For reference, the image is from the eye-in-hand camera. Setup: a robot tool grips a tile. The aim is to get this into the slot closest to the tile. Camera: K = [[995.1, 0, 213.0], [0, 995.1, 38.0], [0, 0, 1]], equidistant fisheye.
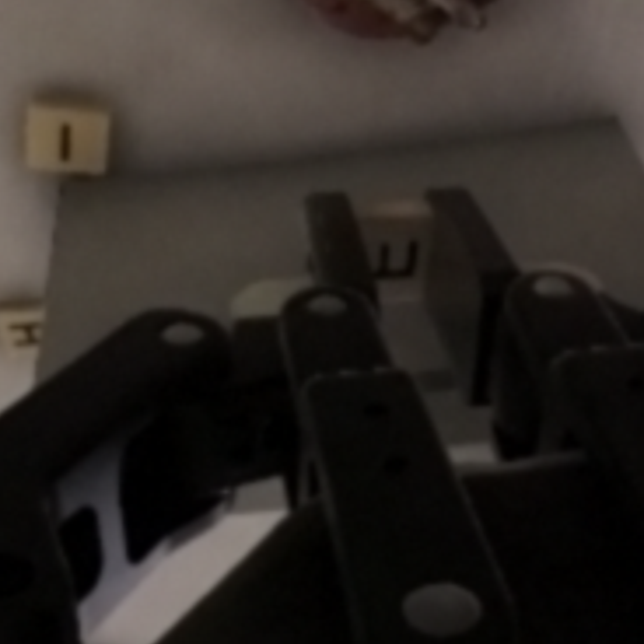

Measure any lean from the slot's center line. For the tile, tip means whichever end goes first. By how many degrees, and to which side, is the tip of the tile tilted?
5° to the left
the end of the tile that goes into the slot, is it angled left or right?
left
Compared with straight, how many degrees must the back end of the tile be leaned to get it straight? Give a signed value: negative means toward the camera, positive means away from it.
-7°
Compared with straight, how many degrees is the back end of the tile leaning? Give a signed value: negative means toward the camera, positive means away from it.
+7°
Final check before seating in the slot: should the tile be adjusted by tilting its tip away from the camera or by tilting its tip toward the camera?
It should be adjusted by tilting its tip 7° away from the camera.
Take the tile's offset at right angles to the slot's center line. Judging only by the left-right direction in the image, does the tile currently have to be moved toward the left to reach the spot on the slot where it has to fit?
No
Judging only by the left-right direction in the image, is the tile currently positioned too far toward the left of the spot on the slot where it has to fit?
Yes
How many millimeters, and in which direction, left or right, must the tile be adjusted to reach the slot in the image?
11 mm, right
